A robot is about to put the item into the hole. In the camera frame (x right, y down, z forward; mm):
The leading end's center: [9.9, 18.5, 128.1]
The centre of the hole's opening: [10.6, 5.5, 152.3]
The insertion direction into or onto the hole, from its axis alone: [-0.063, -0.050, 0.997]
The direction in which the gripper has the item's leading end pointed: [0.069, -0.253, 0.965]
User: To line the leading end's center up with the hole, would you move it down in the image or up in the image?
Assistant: up
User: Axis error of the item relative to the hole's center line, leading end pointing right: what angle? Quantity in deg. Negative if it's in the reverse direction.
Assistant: 7
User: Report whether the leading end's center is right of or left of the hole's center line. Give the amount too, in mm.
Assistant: left, 2.3 mm
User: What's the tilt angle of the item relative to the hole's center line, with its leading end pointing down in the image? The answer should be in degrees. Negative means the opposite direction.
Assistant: -12
